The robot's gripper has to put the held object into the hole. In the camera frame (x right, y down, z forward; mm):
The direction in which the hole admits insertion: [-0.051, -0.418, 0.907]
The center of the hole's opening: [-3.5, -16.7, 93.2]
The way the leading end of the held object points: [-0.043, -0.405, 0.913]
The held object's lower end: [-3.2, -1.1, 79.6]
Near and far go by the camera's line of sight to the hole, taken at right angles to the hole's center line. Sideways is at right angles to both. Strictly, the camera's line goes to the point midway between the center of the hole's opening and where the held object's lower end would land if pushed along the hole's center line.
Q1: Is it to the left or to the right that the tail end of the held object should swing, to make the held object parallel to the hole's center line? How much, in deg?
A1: 0°
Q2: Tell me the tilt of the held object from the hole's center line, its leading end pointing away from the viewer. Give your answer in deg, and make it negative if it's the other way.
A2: 1
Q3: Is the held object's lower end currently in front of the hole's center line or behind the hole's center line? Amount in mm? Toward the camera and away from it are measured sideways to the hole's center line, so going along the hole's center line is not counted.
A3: behind, 8.4 mm
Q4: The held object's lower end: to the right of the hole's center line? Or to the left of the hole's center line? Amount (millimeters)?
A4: left, 0.9 mm
